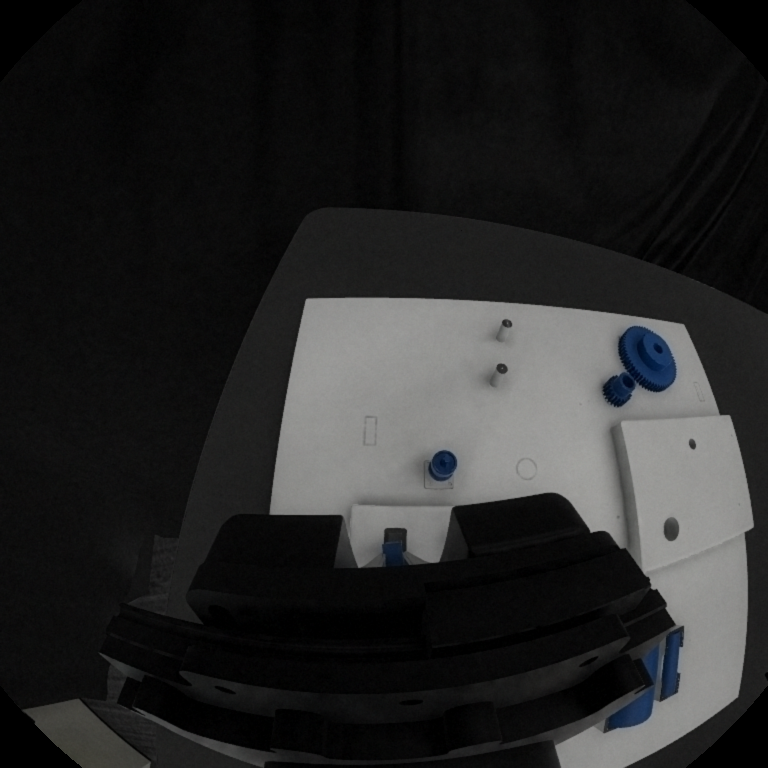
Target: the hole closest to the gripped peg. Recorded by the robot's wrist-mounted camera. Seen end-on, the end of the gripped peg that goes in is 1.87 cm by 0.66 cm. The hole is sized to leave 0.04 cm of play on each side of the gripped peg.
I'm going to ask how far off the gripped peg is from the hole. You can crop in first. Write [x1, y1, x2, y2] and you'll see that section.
[340, 520, 440, 620]
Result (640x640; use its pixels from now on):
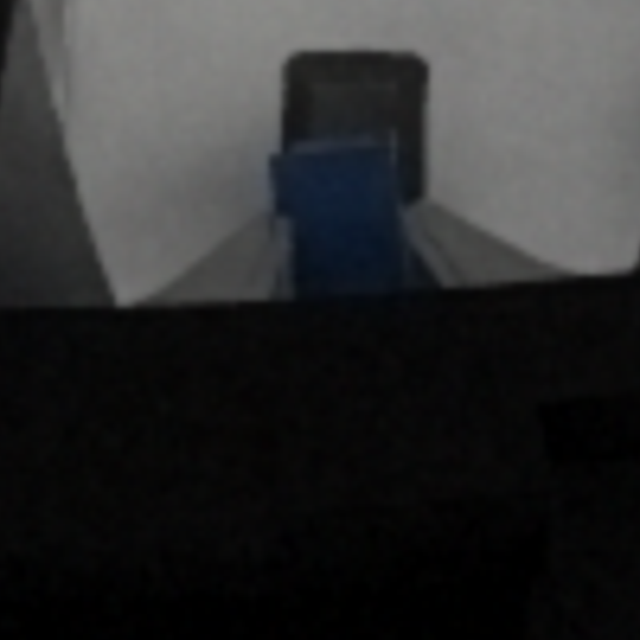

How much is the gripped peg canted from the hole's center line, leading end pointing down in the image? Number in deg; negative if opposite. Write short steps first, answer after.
Leading end at (343, 243)
10 mm back along its center line: (347, 275)
If it were straight, that would be at (345, 244)
The difference has a component of 31.3 px down in the image
At about 12.32 px/mm, that's 31.3 / 12.32 = 2.5 mm
Its back end leans asin(2.5 / 10) = 14° that way, so its leading end points up in the image
Final answer: -14

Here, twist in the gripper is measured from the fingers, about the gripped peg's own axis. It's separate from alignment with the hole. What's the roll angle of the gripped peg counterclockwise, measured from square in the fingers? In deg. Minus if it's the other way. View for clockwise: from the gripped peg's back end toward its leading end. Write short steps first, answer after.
Across its leading end, its midline runs from (304, 247) to (383, 238)
Square in the fingers, that would run from (303, 245) to (383, 240)
So it's rolled about 3° counterclockwise
Final answer: +3

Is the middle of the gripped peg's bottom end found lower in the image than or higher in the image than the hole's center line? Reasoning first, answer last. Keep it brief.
Leading end at (343, 243), hole at (352, 190)
Gap along the axis ≈ 4.0 mm
Pushed straight in, it lands at (343, 242)
Its miss has a component of 51.9 px down in the image
Scale that way ≈ 11.42 px/mm
Offset = 51.9 / 11.42 = 4.5 mm
Final answer: Lower

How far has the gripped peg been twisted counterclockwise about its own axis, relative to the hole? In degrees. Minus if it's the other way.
+8

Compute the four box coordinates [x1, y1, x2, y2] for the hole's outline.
[304, 78, 399, 302]

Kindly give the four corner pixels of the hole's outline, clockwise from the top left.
(310, 78), (399, 80), (394, 302), (304, 301)

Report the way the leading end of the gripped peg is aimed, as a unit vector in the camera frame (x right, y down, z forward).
[0.00, 0.25, 0.97]

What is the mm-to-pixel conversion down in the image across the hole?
11.4

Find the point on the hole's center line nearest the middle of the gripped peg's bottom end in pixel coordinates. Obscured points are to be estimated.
(353, 190)
